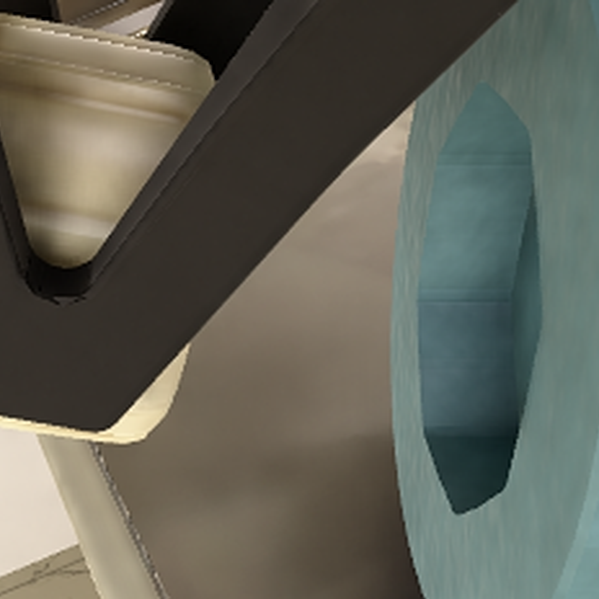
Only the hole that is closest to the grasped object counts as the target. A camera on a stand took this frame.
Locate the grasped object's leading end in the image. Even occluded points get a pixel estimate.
(186, 258)
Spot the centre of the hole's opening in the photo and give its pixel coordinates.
(467, 305)
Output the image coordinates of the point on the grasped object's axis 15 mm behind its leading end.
(39, 234)
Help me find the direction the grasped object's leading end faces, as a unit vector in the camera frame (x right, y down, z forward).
[0.99, 0.15, 0.08]
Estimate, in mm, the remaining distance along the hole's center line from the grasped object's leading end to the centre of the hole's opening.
28.3 mm
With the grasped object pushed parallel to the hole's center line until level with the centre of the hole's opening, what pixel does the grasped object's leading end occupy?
(469, 257)
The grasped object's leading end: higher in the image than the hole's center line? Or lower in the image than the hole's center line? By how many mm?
Higher, 4.8 mm
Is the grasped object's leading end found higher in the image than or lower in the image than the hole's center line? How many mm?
Higher, 4.8 mm
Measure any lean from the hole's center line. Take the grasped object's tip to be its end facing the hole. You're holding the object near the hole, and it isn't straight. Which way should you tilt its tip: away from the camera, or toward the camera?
toward
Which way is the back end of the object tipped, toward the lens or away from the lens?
Toward the lens
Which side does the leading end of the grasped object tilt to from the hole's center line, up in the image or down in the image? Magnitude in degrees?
Down, 9°
